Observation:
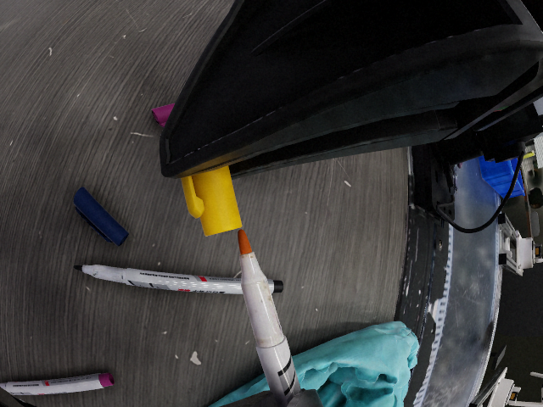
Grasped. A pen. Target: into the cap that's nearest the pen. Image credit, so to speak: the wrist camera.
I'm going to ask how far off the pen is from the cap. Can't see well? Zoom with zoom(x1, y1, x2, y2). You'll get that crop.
zoom(160, 200, 280, 320)
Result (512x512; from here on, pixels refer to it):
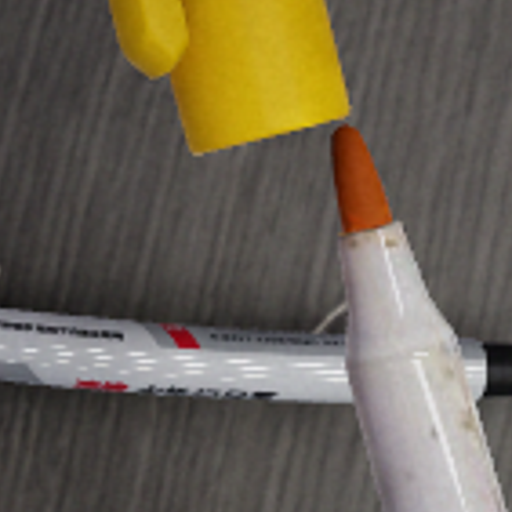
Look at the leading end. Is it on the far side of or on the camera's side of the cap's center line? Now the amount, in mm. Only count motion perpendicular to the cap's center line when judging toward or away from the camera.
Unclear from this view: somewhere between 3.0 mm to the camera's side and 23.0 mm to the far side. I'd look again from closer, or from another side.
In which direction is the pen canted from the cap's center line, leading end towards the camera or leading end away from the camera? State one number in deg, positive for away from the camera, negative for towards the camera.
3
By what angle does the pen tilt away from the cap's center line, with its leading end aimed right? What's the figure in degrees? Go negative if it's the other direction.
1
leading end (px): [342, 125]
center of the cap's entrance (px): [271, 135]
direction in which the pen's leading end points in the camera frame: [-0.24, -0.96, 0.12]
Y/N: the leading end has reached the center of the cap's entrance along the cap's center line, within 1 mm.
yes
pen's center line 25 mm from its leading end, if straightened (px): [436, 457]
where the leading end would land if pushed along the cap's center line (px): [340, 116]
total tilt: 4°
